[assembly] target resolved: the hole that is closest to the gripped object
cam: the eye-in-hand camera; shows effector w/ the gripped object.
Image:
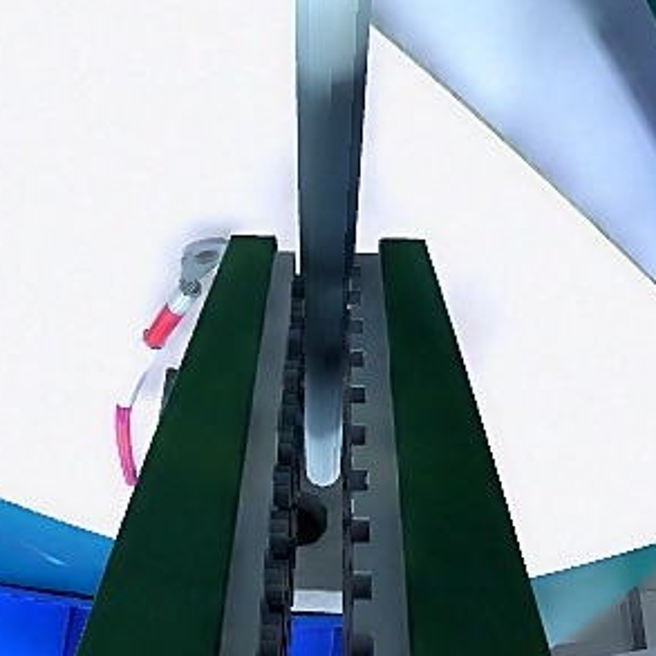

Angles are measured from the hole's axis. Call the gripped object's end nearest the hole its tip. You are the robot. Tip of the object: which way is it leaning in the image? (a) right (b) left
a
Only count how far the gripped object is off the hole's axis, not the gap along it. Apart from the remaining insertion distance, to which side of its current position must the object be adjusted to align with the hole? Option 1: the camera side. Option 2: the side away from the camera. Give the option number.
1
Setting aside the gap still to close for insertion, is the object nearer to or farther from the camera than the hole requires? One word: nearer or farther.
farther
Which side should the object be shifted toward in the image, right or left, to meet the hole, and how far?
Left, 1.6 mm
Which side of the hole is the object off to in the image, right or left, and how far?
Right, 1.6 mm
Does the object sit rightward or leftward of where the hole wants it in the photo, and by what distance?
Rightward, 1.6 mm
